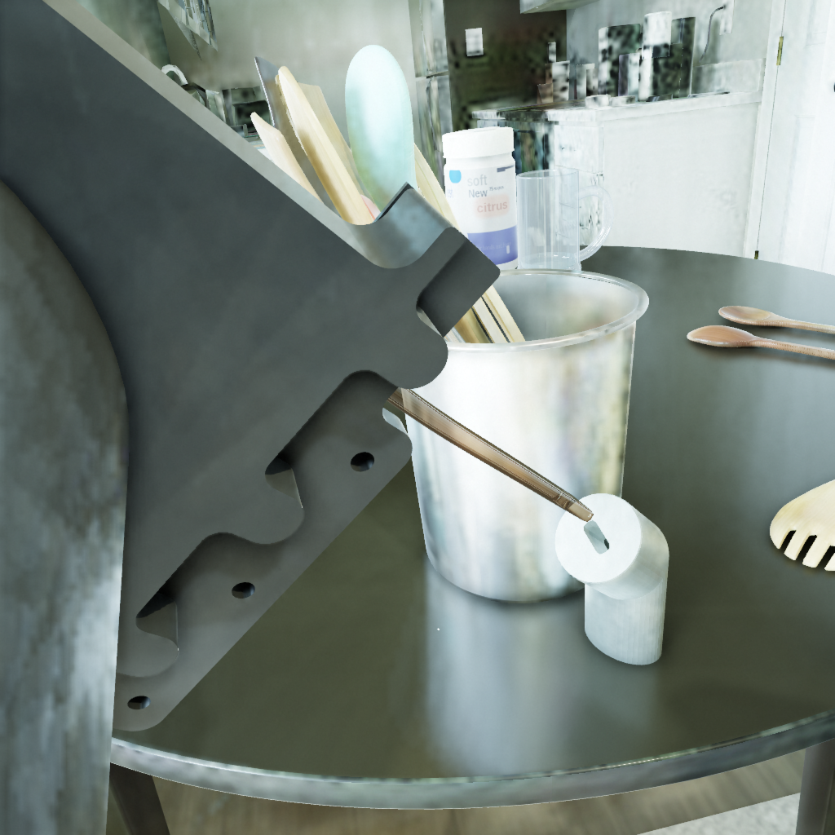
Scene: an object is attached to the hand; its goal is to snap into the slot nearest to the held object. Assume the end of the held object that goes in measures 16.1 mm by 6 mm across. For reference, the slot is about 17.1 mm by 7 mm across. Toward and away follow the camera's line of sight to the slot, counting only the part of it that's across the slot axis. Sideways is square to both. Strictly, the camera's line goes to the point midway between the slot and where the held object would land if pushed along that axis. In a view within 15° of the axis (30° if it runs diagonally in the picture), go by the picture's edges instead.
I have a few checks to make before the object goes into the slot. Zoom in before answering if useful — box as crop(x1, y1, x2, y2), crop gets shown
crop(500, 420, 640, 560)
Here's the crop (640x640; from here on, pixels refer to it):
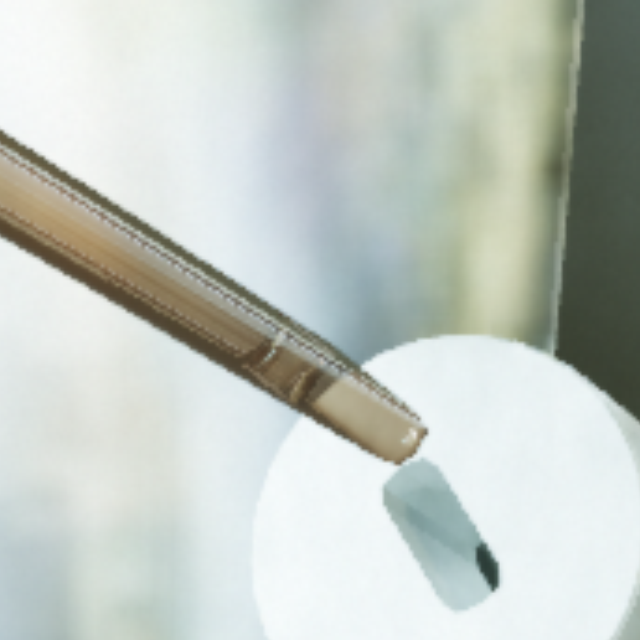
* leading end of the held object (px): (364, 407)
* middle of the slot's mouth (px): (439, 534)
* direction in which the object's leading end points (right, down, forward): [0.55, 0.33, 0.77]
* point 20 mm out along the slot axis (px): (350, 474)
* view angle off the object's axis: 24.4 degrees
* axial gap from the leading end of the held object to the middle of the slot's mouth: 10.0 mm
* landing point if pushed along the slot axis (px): (407, 437)
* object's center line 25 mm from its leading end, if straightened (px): (246, 324)

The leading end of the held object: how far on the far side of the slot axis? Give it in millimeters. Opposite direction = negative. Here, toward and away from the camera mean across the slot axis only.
9.0

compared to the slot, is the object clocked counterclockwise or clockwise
counterclockwise

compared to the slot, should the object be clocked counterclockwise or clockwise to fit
clockwise

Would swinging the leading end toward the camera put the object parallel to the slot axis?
yes

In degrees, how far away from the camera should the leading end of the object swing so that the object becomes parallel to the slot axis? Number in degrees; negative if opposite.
-7.2
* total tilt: 7.4 degrees
